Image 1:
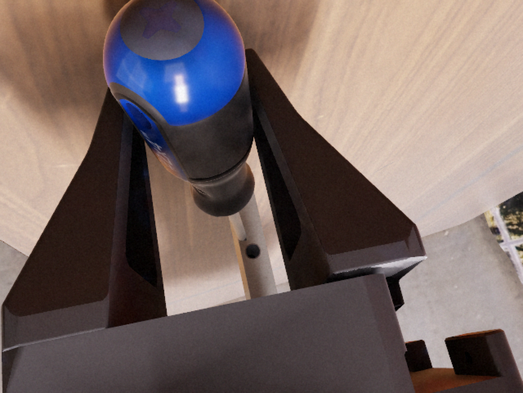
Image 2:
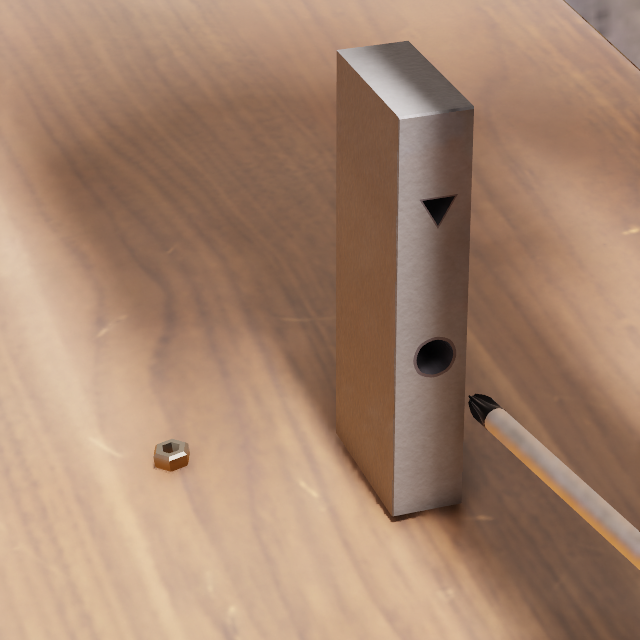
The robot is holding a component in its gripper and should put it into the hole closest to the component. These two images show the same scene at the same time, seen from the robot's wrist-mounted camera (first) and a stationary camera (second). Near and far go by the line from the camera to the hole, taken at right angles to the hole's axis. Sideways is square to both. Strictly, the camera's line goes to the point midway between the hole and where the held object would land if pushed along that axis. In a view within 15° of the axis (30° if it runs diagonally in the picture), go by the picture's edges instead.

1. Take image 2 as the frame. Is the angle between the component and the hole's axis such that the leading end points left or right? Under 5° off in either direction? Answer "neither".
left
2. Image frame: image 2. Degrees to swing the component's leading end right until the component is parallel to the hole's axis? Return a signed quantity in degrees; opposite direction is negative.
6
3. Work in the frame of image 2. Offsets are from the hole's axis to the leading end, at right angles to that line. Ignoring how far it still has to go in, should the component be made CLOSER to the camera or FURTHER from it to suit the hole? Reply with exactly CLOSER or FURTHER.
CLOSER
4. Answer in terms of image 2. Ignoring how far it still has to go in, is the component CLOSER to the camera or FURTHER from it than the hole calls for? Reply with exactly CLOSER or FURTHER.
FURTHER
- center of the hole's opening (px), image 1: [252, 251]
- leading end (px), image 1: [243, 239]
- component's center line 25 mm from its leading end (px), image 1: [239, 230]
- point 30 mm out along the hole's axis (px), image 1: [256, 240]
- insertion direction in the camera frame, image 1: [-0.08, 0.33, 0.94]
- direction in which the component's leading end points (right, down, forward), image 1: [0.04, 0.30, 0.95]
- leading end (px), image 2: [472, 398]
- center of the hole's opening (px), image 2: [434, 357]
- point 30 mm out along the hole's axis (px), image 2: [483, 419]
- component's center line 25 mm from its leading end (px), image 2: [526, 448]
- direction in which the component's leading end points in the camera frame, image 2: [-0.44, -0.42, 0.79]
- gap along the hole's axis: 9.8 mm
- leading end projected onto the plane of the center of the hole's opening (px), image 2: [456, 378]
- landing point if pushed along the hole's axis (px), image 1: [242, 243]
